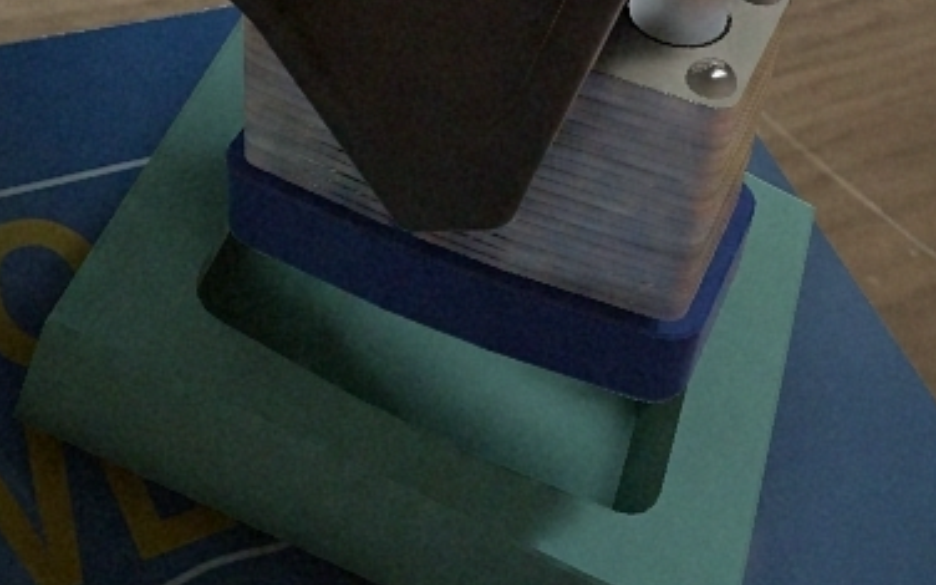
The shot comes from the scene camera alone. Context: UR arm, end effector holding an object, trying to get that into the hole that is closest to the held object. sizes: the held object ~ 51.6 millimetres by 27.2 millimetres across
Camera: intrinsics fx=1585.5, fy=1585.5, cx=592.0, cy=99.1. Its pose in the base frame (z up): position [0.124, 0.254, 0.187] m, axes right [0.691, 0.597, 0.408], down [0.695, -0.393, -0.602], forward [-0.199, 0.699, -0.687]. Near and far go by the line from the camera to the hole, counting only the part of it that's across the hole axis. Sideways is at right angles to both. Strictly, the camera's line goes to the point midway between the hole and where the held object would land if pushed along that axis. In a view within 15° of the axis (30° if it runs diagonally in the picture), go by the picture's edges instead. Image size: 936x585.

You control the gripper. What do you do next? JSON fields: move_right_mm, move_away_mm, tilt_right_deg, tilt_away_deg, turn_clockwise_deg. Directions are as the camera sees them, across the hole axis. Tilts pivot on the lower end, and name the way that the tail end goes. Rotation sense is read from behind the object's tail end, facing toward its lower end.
{"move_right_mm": 1.8, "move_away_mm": -1.1, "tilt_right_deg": 18, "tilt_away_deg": 0, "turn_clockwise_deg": -8}
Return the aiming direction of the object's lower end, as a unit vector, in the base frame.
[0.30, 0.09, -0.95]
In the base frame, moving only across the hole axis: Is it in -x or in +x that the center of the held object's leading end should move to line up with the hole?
+x
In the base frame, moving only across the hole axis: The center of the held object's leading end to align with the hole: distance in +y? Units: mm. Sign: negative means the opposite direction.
-0.6
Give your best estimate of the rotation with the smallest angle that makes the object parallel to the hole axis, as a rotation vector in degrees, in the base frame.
[-5, 17, 0]
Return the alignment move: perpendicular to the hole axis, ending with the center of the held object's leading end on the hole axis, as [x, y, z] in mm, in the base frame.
[2.1, -0.6, 0.0]
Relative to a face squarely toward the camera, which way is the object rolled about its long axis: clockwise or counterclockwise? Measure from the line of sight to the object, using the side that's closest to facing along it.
clockwise
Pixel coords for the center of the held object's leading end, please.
(485, 251)
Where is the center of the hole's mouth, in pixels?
(461, 316)
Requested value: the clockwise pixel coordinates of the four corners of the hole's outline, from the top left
(288, 112), (703, 320), (649, 538), (175, 311)
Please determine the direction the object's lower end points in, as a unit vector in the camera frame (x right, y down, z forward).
[-0.13, 0.74, 0.66]
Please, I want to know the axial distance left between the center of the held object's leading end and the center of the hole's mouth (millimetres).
10.2 mm
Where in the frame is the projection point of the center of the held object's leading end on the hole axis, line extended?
(494, 268)
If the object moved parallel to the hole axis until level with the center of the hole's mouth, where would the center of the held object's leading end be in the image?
(452, 300)
